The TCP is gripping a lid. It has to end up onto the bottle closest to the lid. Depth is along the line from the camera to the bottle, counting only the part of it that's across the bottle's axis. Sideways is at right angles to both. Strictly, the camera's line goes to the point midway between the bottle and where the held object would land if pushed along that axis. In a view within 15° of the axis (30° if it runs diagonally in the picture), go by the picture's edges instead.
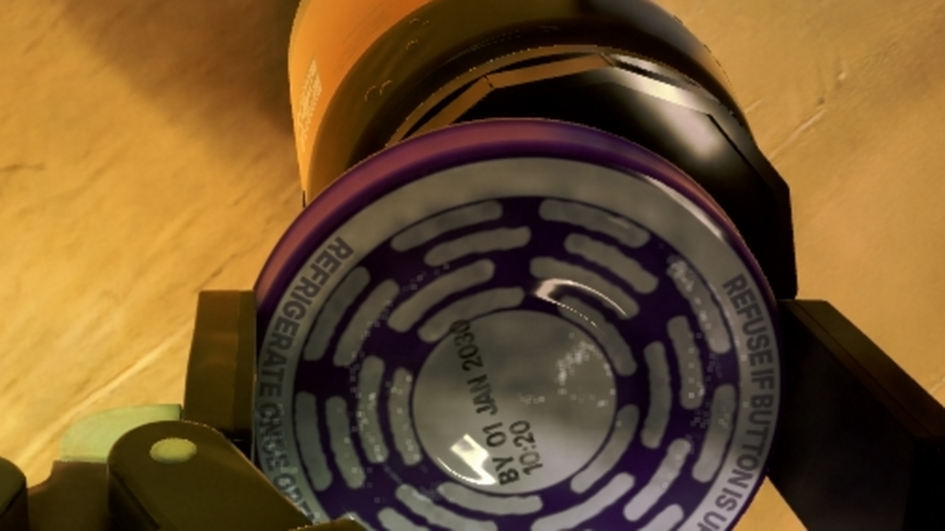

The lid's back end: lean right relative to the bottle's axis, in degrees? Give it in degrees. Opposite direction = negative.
0

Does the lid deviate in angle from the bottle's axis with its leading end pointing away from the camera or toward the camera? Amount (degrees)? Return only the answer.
1° away

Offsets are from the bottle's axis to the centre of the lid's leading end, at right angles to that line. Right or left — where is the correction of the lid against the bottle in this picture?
Right
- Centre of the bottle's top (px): (581, 279)
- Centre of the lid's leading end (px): (502, 372)
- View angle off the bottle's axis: 28°
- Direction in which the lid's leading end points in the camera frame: [0.00, -0.28, 0.96]
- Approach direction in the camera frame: [-0.01, -0.30, 0.96]
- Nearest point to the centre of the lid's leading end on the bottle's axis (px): (613, 332)
